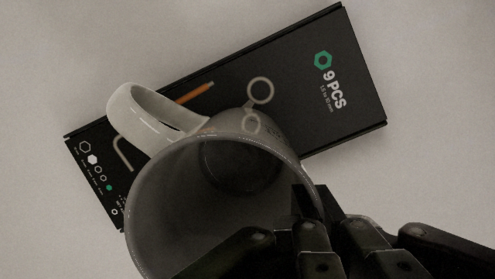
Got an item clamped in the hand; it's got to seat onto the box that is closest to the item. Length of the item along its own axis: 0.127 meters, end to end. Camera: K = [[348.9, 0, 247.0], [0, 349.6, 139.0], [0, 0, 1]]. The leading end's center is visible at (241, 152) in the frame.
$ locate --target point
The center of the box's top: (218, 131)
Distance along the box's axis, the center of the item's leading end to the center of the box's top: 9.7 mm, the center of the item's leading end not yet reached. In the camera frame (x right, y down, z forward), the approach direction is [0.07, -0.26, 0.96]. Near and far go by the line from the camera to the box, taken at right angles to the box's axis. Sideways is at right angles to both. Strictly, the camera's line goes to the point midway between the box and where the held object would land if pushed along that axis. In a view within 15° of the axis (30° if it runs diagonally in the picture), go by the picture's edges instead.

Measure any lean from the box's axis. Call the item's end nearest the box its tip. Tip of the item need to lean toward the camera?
Yes
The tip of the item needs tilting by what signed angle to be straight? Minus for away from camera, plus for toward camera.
+2.9°
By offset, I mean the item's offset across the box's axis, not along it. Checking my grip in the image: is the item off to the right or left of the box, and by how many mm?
Right, 23 mm
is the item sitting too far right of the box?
yes
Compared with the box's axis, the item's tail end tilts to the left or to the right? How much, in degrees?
right, 0.6°
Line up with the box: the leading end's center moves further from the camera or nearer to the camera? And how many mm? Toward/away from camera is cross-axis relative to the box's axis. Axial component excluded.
nearer, 5 mm
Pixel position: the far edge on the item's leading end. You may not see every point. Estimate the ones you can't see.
(223, 191)
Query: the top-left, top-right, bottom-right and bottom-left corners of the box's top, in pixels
(62, 141), (345, 5), (388, 119), (117, 231)
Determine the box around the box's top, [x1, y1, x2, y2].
[62, 5, 388, 231]
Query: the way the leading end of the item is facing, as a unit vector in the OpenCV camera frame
[0.04, -0.22, 0.97]
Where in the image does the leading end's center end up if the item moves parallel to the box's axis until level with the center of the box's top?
(242, 148)
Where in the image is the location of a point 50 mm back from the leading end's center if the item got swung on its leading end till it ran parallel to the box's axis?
(234, 176)
